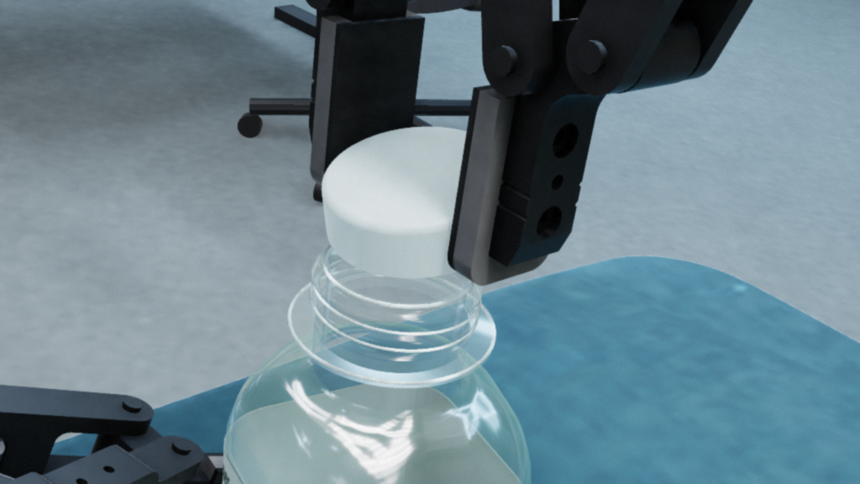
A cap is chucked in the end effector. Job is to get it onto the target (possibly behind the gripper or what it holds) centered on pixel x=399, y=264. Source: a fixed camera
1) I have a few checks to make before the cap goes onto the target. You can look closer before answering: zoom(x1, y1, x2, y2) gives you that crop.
zoom(260, 0, 620, 360)
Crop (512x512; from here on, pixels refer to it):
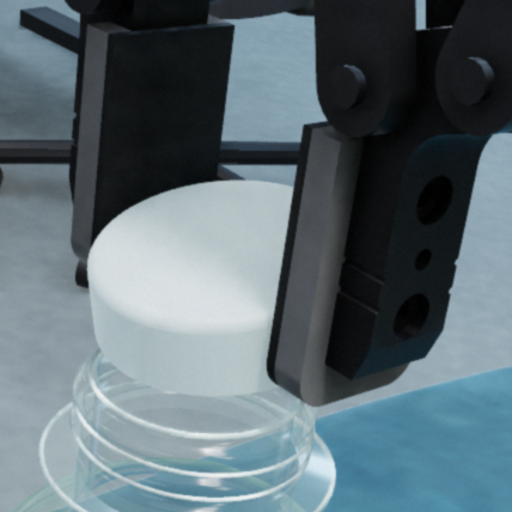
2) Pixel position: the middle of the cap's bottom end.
(228, 314)
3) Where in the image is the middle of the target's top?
(198, 375)
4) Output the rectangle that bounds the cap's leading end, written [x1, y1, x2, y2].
[94, 241, 362, 397]
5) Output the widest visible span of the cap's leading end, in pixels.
269 px
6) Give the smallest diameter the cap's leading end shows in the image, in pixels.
154 px
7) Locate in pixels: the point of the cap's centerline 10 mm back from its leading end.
(223, 256)
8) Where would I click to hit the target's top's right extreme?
(310, 389)
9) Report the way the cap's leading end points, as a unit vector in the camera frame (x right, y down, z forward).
[0.07, 0.81, 0.59]
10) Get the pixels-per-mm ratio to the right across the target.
6.9
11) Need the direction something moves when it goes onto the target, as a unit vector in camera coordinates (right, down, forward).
[-0.12, 0.87, 0.47]
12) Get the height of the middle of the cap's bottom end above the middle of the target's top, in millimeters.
8 mm
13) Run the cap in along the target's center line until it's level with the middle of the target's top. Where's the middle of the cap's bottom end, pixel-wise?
(222, 360)
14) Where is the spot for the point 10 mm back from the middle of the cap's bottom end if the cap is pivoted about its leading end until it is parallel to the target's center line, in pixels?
(236, 251)
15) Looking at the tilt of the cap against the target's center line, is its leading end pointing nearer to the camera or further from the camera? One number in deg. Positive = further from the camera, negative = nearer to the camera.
8
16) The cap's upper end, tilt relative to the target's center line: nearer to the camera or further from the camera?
nearer
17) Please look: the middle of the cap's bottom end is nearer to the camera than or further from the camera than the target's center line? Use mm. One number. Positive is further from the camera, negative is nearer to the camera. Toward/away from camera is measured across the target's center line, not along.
5
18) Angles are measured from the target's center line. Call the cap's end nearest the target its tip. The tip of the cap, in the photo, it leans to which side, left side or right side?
right
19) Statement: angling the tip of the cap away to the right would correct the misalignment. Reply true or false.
false
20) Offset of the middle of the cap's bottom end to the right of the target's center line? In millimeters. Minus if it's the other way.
3
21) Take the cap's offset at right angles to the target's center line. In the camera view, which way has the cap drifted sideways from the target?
To the right
